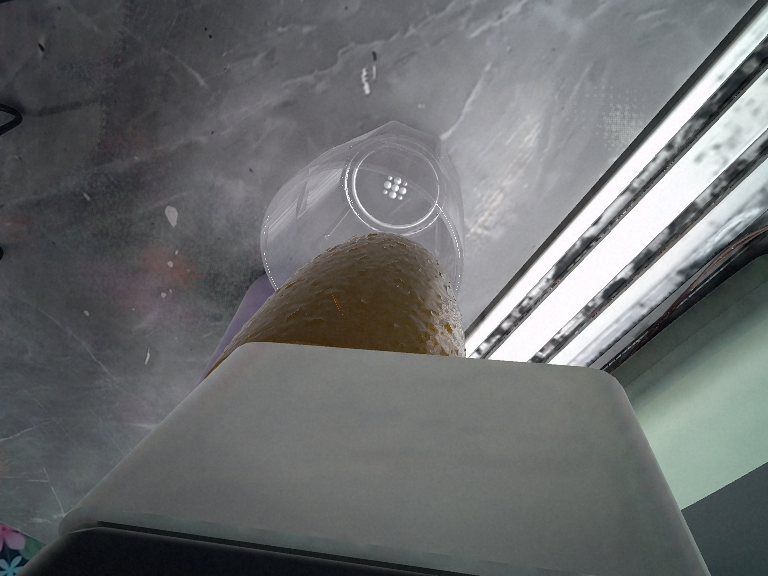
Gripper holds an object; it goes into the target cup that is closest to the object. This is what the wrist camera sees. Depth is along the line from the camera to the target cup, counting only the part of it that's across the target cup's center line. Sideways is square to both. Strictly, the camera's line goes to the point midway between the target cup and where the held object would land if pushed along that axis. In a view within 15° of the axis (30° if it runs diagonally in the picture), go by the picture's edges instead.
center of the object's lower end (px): [387, 286]
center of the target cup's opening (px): [358, 262]
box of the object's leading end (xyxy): [326, 230, 450, 336]
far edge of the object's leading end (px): [367, 330]
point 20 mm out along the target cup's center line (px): [345, 289]

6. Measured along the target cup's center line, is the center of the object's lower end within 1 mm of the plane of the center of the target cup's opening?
no
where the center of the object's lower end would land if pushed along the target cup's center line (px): [392, 274]

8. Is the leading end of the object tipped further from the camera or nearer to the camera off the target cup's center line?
nearer

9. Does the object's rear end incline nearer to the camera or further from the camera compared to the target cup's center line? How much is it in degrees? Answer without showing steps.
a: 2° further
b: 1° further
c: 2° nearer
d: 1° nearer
a

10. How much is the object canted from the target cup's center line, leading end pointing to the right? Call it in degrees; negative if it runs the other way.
0
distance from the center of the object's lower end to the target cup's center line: 14 mm
